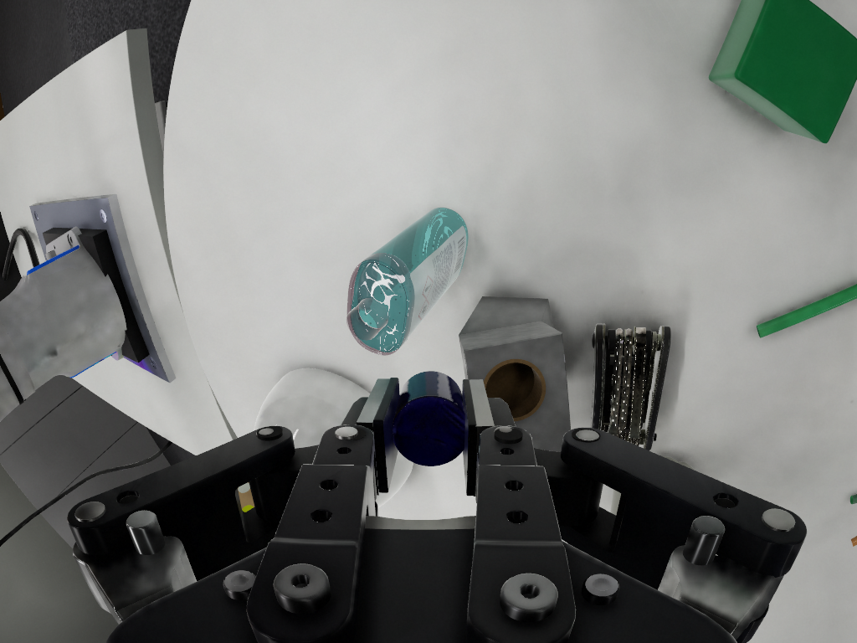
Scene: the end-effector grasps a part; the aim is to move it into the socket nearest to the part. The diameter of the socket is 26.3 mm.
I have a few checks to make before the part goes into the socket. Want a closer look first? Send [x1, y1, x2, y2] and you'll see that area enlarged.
[240, 190, 650, 600]
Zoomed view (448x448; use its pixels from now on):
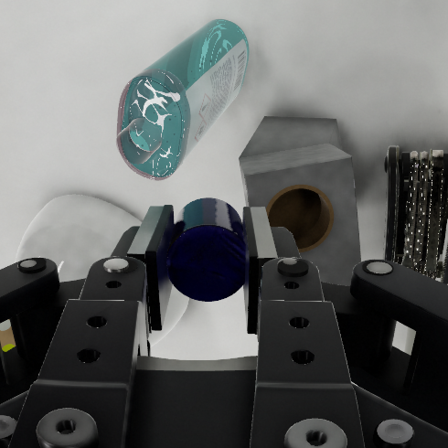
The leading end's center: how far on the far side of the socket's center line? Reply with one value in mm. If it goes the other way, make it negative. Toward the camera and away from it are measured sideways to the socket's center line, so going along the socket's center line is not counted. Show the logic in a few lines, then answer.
Leading end at [208, 230], socket at [299, 219]
Gap along the axis ≈ 41.6 mm
Pushed straight in, it lands at [209, 198]
Its miss has a component of 48.5 px closer to the camera
Scale that way ≈ 2.34 px/mm
Offset = 48.5 / 2.34 = 20.7 mm
Answer: -20.7
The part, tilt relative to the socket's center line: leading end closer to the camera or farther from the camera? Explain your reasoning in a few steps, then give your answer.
If it were straight, the part would be seen about 18° from end-on
It's seen about 21° from end-on
Its rear end leans 21 - 18 = 3° farther from the camera, so its leading end points closer to the camera
Answer: Closer
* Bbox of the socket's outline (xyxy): [268, 188, 329, 248]
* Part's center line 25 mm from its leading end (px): [208, 262]
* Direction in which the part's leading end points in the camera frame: [0.01, -0.18, 0.98]
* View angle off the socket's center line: 20°
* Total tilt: 3°
